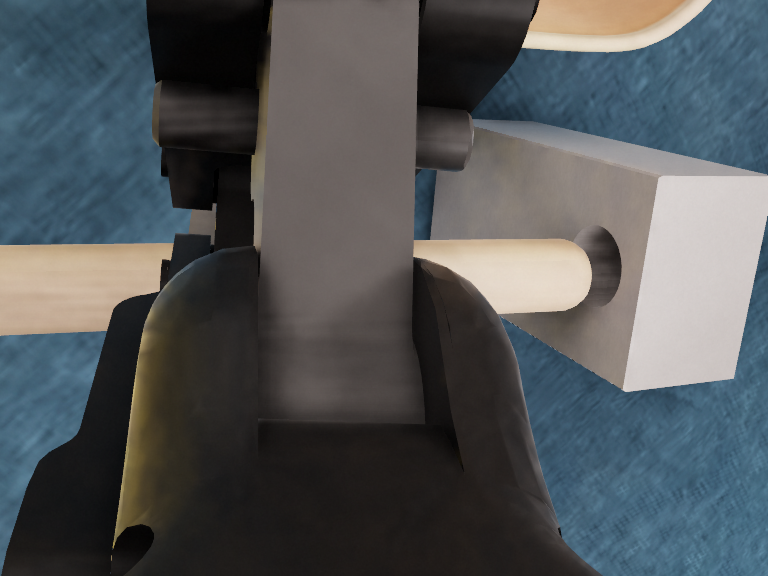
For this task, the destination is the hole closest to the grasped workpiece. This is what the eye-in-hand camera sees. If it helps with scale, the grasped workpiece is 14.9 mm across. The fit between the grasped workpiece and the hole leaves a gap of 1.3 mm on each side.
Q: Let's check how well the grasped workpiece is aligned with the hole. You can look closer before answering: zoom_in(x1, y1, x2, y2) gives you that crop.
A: zoom_in(500, 190, 700, 390)
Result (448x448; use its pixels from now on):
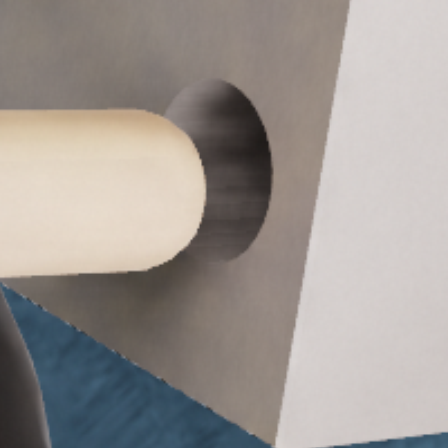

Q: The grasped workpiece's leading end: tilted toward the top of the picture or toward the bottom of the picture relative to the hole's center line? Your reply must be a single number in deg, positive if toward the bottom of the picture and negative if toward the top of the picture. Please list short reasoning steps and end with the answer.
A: Leading end at (179, 188)
10 mm back along its center line: (88, 191)
If it were straight, that would be at (90, 193)
The difference has a component of 2.2 px toward the top of the picture
At about 10.9 px/mm, that's 2.2 / 10.9 = 0.2 mm
Its rear end leans asin(0.2 / 10) = 1° that way, so its leading end points toward the bottom of the picture
Final answer: +1

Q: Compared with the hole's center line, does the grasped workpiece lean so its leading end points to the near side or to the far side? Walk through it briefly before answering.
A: If it were straight, the grasped workpiece would be seen about 53° from end-on
It's seen about 54° from end-on
Its rear end leans 54 - 53 = 1° to the far side, so its leading end points to the near side
Final answer: Near side

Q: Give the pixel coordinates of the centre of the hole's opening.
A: (210, 171)

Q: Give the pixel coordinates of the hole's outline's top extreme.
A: (206, 78)

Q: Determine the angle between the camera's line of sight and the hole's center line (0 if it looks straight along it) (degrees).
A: 52°

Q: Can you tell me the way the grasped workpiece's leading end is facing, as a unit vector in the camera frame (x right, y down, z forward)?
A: [0.92, -0.03, 0.39]

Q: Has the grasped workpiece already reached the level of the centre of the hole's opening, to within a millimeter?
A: No

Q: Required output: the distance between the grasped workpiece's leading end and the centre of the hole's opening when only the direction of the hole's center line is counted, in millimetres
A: 3.4 mm

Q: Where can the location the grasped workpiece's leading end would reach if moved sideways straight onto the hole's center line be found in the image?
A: (181, 172)

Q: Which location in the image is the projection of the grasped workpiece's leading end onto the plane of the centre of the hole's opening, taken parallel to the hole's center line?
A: (208, 187)
